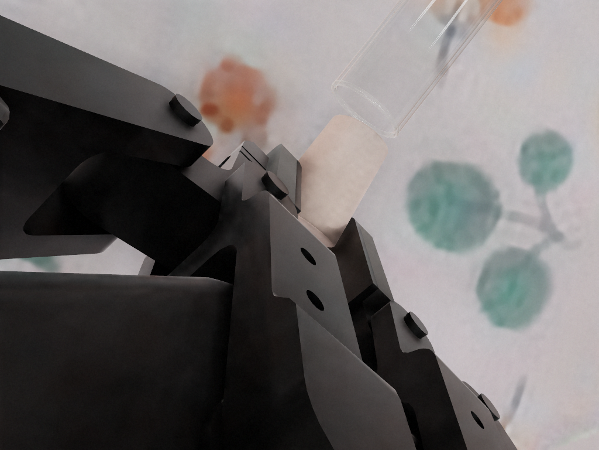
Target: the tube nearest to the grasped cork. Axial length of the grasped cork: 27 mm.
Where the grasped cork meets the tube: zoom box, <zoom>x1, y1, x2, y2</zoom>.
<zoom>250, 30, 480, 260</zoom>
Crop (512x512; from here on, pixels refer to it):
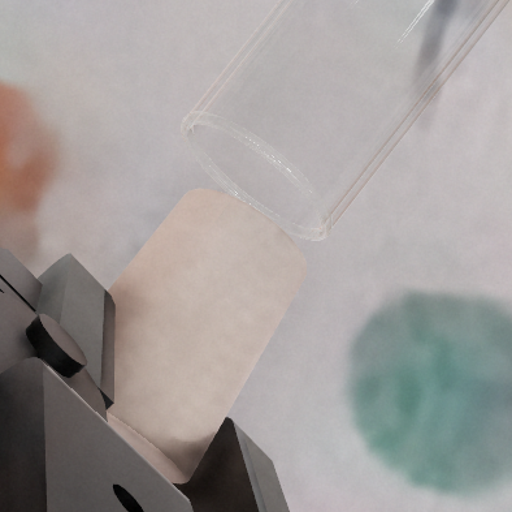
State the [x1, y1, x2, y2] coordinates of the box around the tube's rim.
[187, 127, 318, 234]
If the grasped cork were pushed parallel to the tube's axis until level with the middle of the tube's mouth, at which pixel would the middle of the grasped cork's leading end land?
(266, 207)
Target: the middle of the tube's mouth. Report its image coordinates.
(252, 182)
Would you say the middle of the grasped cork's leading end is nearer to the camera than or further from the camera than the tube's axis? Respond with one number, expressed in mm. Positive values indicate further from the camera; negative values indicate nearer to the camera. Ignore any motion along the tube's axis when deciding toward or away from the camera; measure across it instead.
4.2
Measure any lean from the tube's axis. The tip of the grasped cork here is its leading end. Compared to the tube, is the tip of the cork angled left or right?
Left.
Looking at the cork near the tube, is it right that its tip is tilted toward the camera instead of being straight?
No
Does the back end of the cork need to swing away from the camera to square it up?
Yes
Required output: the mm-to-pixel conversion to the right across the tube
9.4
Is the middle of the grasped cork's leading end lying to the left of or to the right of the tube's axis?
right
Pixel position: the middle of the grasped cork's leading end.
(247, 233)
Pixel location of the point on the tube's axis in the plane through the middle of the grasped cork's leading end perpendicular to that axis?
(231, 208)
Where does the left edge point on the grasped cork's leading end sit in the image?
(186, 190)
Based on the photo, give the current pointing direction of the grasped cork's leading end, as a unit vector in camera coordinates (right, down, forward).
[0.56, -0.81, 0.16]
